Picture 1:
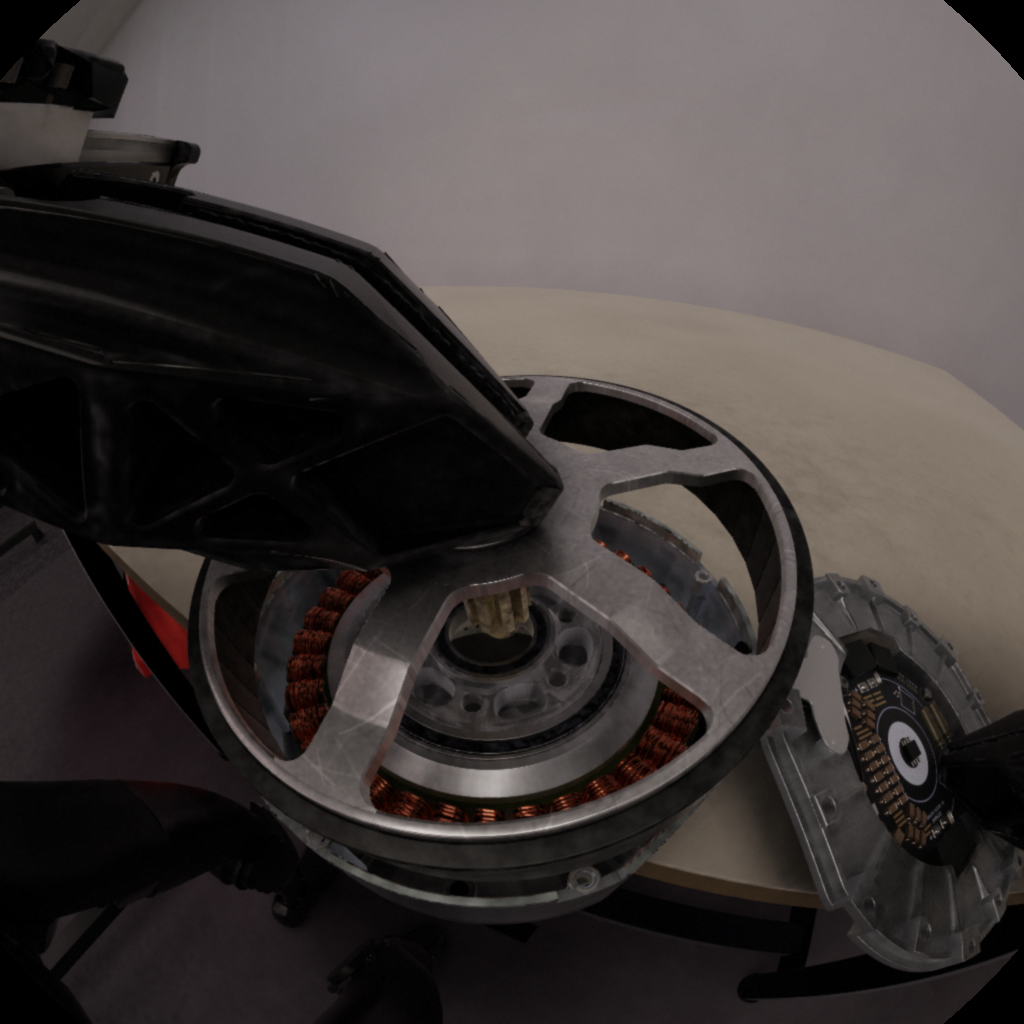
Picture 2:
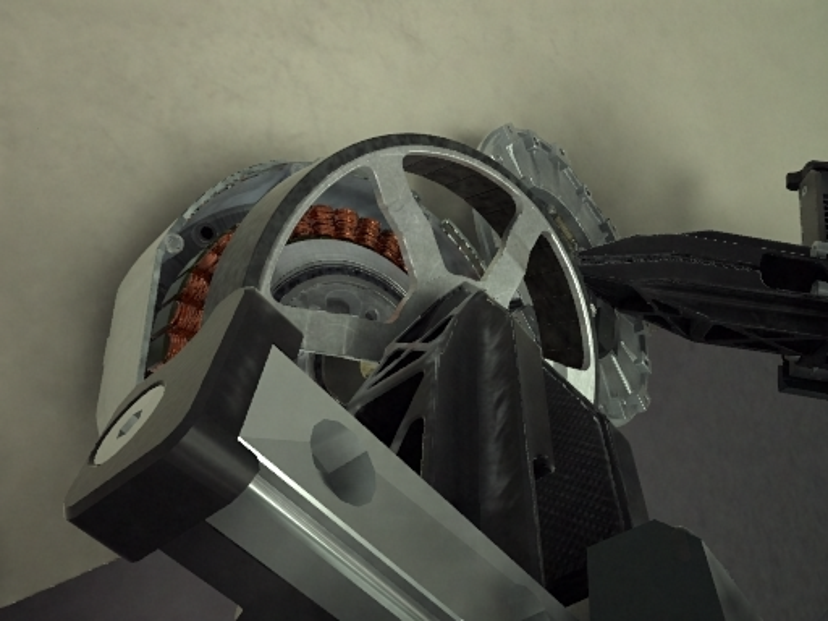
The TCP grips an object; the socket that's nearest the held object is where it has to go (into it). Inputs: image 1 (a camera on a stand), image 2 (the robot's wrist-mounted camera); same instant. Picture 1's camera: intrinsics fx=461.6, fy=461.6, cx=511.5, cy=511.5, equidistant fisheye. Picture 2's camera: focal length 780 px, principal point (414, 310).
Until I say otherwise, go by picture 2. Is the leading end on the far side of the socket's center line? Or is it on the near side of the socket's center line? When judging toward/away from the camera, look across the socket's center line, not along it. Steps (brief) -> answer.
Picture 2: leading end at (371, 366), socket at (355, 370)
Picture 1: leading end at (502, 624), socket at (491, 629)
Let g be the gap along the axis, d the offset away from picture 2's camera, and s the offset downward in picture 2
s ≈ 0.4 mm
In picture 2 it looks 3.6 mm out along the axis: 0.56 g + 0.83 d = 3.6
In picture 1 it looks 0.7 mm out along the axis: 0.67 g - 0.35 d - 0.66 s = 0.7
Solving: g = 2.7 mm, d = 2.5 mm
Final answer: Far side
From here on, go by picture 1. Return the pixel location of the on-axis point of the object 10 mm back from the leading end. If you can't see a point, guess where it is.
(494, 586)
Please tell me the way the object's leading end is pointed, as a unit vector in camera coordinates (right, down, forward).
[0.10, 0.76, 0.65]
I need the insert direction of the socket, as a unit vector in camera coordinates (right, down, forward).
[0.01, 0.83, 0.55]
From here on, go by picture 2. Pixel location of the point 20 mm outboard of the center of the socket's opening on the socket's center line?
(410, 349)
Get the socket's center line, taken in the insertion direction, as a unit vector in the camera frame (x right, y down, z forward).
[-0.59, 0.26, 0.77]
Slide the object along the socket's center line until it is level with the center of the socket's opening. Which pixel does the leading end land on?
(364, 368)
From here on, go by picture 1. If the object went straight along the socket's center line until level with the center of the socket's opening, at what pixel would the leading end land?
(502, 634)
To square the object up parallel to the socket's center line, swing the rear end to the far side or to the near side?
Far side
